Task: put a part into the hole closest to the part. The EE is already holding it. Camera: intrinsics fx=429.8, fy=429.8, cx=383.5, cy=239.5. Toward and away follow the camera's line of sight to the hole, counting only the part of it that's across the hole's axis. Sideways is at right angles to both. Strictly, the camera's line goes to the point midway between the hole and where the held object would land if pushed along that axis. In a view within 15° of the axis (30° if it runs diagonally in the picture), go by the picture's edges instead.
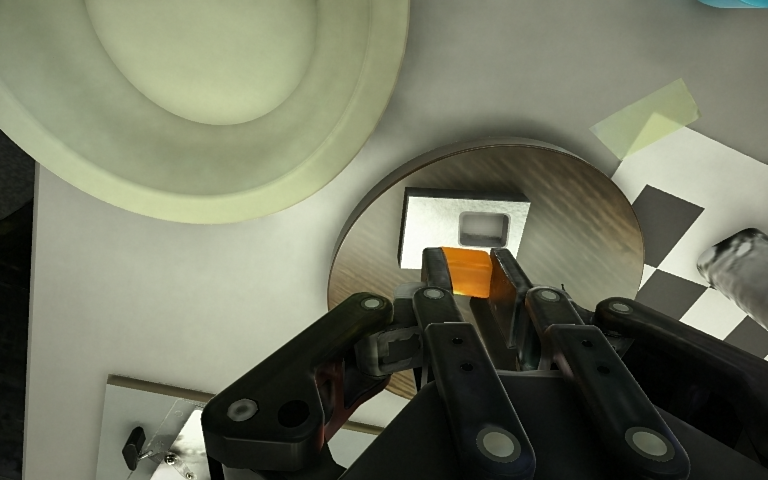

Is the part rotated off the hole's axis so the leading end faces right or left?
Right

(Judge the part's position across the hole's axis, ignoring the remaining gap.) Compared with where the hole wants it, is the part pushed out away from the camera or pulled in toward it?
Pulled in
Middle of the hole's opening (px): (484, 230)
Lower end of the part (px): (461, 263)
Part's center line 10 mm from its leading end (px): (463, 277)
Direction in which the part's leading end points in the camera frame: [0.09, -0.52, 0.85]
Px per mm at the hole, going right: 2.2
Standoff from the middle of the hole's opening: 27.6 mm
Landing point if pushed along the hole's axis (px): (448, 231)
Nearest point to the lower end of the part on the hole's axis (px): (502, 261)
